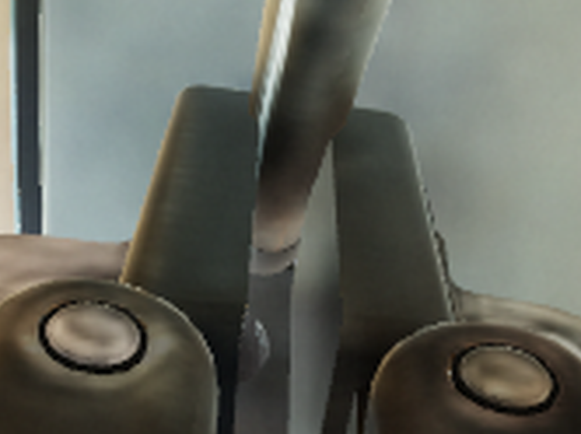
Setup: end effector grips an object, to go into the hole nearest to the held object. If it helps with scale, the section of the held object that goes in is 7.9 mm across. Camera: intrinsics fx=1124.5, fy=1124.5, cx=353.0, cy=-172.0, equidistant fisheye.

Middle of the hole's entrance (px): (224, 346)
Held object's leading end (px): (263, 242)
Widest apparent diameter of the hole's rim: 89 px
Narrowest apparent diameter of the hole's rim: 76 px
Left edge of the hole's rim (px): (180, 349)
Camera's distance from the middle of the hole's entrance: 13.9 cm
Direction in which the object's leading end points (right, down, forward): [-0.14, 0.60, 0.79]
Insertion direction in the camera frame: [-0.03, 0.81, 0.58]
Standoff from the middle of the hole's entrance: 19 mm
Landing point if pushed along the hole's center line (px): (268, 324)
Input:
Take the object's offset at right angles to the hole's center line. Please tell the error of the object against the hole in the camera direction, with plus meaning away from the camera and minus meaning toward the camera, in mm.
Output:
+3 mm
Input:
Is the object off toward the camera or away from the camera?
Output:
away from the camera
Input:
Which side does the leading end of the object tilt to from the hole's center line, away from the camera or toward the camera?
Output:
Away
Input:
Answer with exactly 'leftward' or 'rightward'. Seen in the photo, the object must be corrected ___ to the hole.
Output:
leftward
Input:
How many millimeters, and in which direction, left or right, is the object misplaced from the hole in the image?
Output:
5 mm, right
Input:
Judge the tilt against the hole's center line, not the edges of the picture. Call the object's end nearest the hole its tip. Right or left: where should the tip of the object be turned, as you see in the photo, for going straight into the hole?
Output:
right
